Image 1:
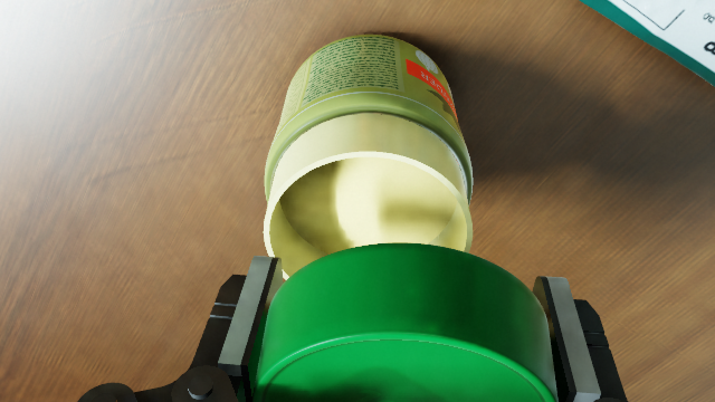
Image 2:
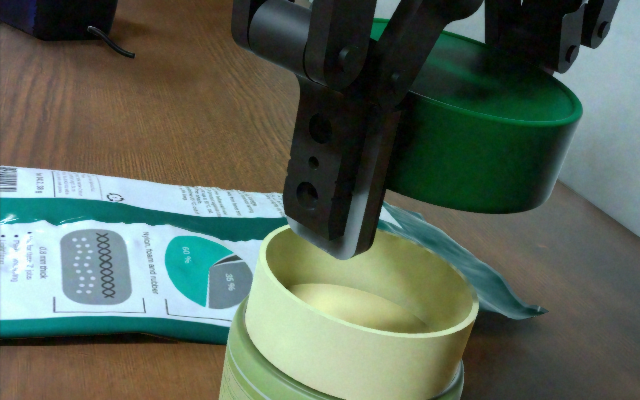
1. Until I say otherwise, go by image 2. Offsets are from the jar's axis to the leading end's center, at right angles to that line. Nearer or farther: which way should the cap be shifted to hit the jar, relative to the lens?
Nearer
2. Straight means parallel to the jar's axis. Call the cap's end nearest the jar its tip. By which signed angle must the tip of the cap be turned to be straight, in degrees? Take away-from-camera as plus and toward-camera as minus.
-5°
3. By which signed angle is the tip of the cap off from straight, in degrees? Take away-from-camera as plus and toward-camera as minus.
+5°
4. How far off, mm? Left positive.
-5 mm
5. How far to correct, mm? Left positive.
5 mm
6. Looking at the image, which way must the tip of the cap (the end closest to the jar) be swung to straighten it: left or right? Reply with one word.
right
